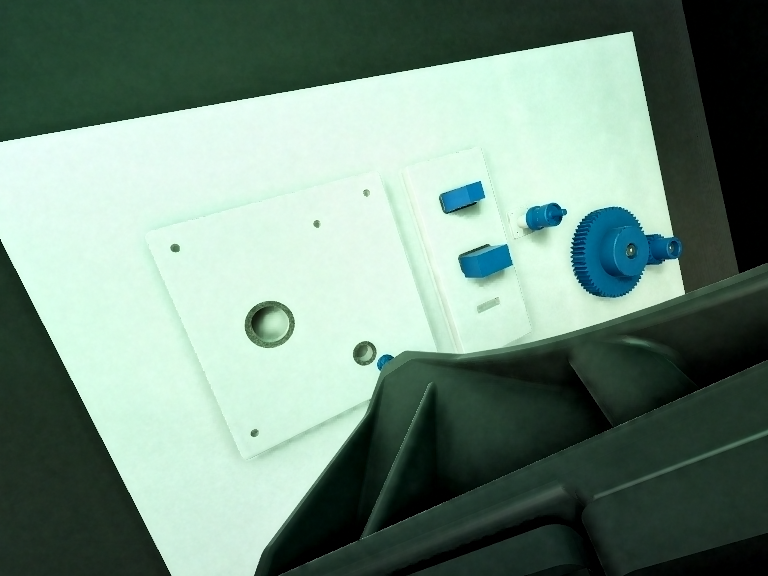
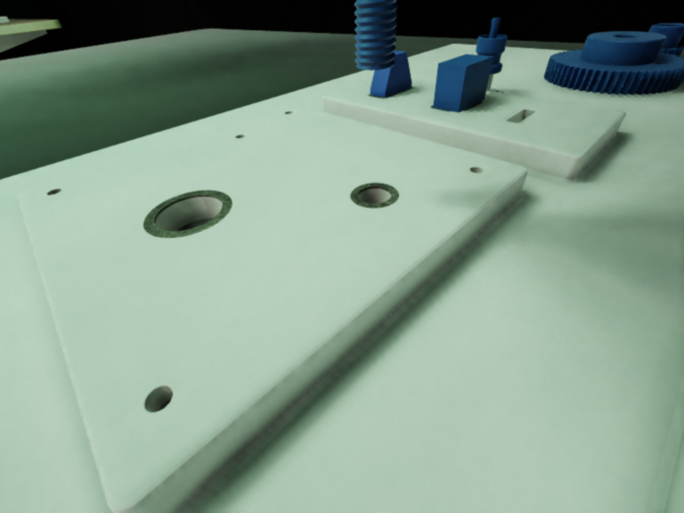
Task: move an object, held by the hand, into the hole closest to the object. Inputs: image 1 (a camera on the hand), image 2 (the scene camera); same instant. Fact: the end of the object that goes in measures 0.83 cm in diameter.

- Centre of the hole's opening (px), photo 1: [364, 353]
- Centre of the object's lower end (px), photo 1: [385, 363]
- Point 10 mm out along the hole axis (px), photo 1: [370, 357]
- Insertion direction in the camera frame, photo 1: [-0.33, -0.03, 0.94]
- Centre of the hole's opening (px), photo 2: [374, 194]
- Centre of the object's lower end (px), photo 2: [374, 65]
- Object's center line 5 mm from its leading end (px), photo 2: [375, 36]
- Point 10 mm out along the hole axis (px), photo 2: [374, 158]
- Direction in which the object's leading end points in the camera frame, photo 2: [0.06, 0.73, 0.68]
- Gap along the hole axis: 29.1 mm
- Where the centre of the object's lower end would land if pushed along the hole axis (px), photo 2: [374, 190]
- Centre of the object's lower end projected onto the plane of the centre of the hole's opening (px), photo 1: [367, 349]
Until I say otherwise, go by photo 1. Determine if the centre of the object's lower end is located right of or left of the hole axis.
Right
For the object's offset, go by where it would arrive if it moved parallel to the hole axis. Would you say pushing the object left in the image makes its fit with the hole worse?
No
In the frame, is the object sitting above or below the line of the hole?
Above
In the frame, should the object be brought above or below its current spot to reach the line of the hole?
Below
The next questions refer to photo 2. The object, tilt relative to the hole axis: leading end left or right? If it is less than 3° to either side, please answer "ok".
ok
